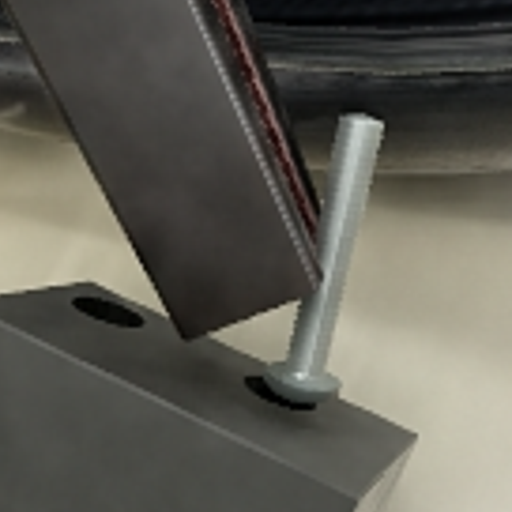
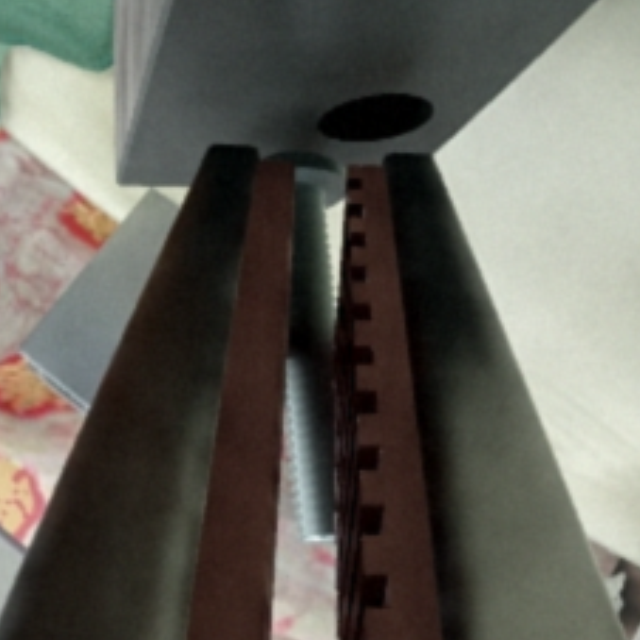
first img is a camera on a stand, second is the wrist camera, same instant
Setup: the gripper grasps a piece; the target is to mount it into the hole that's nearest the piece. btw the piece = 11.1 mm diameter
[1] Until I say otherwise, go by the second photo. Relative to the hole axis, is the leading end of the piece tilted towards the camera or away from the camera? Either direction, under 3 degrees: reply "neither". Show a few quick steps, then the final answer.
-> If it were straight, the piece would be seen about 70° from end-on
It's seen about 62° from end-on
Its back end leans 70 - 62 = 8° towards the camera, so its leading end points away from the camera
So: Away

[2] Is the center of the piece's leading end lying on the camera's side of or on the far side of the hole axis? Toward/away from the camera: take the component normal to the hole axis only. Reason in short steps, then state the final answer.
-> The second photo: leading end at (291, 164), hole at (376, 119)
The first photo: leading end at (298, 397), hole at (280, 392)
Let g be the gap along the axis, d the offset away from the second photo's camera, and s the offset to the right in the second photo
s ≈ -9.2 mm
In the second photo it looks 3.3 mm out along the axis: 0.92 g + 0.38 d + 0.02 s = 3.3
In the first photo it looks 2.7 mm across the axis (right is positive): 0.99 d - 0.11 s = 2.7
Solving: g = 3.1 mm, d = 1.7 mm
So: Far side

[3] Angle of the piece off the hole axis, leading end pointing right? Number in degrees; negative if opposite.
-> 0
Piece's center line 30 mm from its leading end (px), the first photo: (348, 180)
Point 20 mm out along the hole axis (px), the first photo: (326, 267)
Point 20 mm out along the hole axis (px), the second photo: (405, 312)
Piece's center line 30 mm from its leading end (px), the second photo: (321, 458)
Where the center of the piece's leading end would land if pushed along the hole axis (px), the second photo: (288, 137)
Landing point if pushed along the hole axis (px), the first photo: (291, 416)

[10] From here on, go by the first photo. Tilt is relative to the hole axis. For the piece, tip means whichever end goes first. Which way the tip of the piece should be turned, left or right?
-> It should be turned to the left.

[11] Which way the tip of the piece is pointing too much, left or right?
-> It points too much to the right.
